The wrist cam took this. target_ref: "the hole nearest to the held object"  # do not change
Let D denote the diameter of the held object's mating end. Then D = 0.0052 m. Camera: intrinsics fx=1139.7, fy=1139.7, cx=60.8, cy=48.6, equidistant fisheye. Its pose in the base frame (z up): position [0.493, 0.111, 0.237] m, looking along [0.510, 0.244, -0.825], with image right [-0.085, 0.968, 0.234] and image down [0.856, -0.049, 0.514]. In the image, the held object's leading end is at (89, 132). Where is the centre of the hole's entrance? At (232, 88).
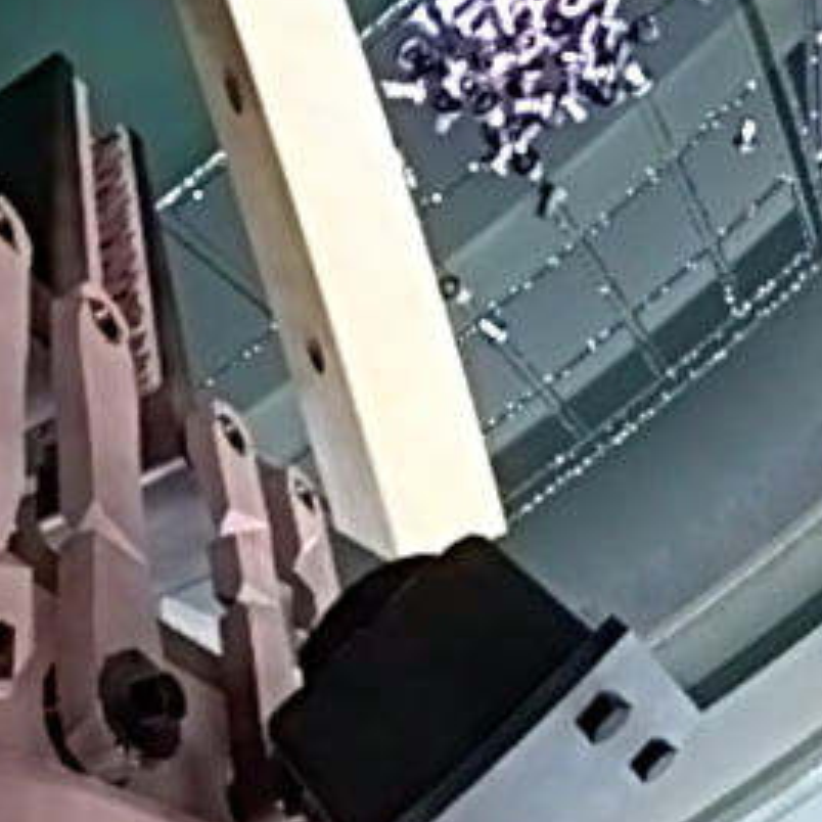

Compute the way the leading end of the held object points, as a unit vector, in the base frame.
[-0.35, 0.94, 0.02]
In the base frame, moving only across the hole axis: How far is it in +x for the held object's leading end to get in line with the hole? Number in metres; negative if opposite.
-0.004
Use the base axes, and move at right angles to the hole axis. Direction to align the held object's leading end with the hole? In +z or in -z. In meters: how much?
+z, 0.005 m
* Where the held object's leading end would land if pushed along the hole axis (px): (223, 93)
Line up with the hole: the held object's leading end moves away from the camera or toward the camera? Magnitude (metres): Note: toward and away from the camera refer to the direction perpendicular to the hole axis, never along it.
Toward, 0.007 m
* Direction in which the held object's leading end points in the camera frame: [0.94, -0.33, 0.03]
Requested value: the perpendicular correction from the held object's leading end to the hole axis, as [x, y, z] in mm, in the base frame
[-4.4, -1.2, 5.1]
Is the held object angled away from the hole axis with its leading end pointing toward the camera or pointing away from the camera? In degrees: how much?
Toward, 5°
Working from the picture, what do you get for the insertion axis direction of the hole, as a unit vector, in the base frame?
[-0.25, 0.97, 0.00]
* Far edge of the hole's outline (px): (225, 90)
